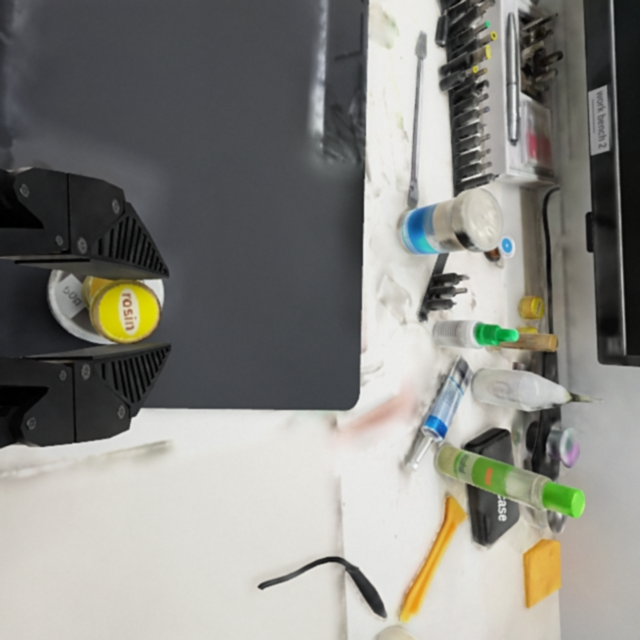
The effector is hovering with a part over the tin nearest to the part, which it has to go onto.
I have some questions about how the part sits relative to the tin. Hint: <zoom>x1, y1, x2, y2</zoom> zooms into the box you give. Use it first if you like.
<zoom>40, 240, 200, 400</zoom>
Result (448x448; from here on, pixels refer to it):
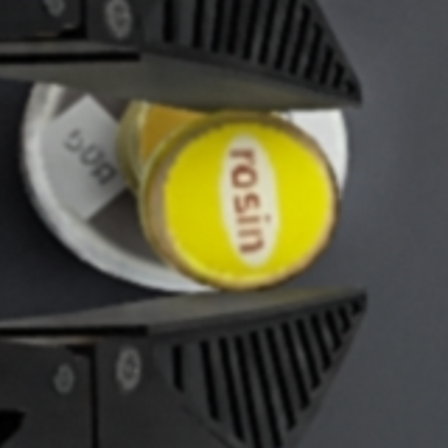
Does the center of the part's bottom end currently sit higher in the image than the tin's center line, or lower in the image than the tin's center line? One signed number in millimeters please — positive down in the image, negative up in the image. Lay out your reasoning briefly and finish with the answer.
Leading end at (237, 201), tin at (213, 144)
Gap along the axis ≈ 27.4 mm
Pushed straight on, it lands at (208, 205)
Its miss has a component of 60.3 px down in the image
Scale that way ≈ 5.33 px/mm
Offset = 60.3 / 5.33 = 11.3 mm
Answer: 11.3
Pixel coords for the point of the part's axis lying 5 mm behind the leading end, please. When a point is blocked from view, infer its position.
(244, 200)
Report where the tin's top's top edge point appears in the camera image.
(213, 73)
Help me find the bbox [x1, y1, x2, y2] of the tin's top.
[132, 73, 288, 216]
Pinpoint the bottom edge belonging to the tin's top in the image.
(212, 216)
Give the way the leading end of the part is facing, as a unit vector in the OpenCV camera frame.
[-0.58, 0.00, 0.81]
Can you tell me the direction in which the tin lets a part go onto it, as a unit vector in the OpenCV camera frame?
[-0.57, 0.01, 0.82]
